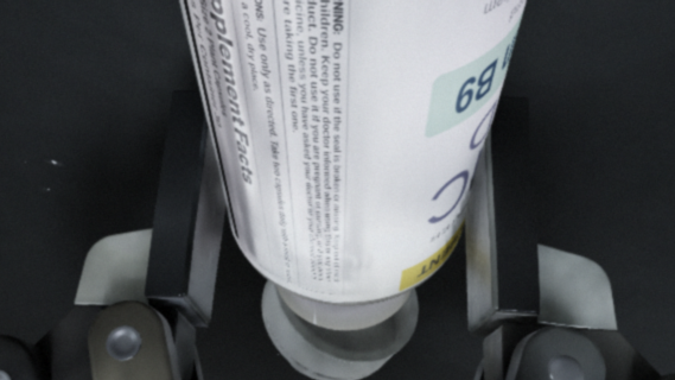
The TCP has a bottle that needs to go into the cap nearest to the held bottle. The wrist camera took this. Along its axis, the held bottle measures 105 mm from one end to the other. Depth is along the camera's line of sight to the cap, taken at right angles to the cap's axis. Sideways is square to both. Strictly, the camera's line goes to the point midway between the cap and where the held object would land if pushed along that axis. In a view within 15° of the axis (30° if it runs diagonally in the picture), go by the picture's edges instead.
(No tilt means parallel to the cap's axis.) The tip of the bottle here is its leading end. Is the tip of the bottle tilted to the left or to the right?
The tip is tilted to the right.
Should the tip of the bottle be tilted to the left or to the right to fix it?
The tip should be tilted to the left.
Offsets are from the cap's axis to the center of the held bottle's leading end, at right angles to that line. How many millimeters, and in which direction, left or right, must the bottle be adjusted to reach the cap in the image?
4 mm, right
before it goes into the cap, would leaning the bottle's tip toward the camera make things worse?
no
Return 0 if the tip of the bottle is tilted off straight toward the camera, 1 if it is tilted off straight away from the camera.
1
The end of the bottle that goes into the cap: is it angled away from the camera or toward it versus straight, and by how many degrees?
Away from the camera, 12°
